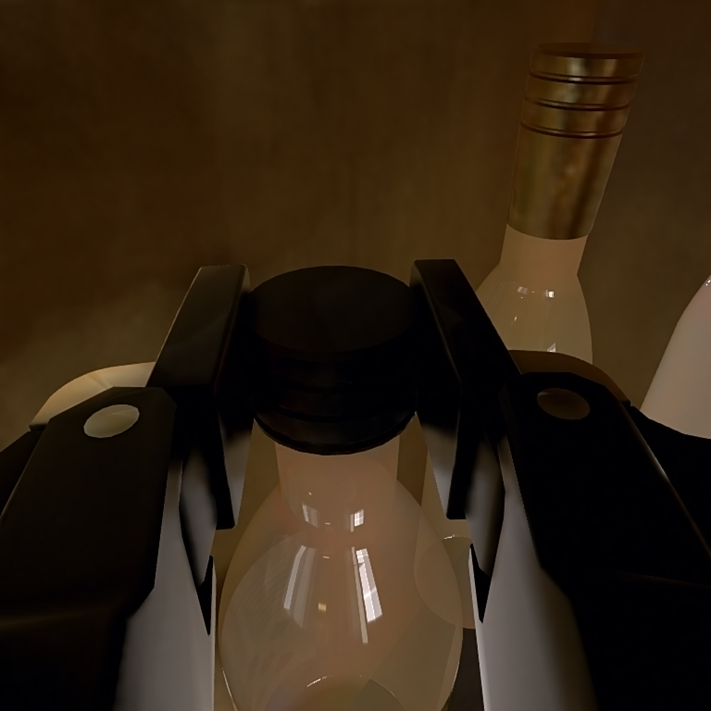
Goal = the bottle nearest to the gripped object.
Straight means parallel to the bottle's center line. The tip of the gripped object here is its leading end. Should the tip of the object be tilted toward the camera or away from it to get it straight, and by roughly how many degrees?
Away from the camera, 2°
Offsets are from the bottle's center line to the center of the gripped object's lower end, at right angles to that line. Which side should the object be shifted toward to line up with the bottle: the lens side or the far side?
the far side
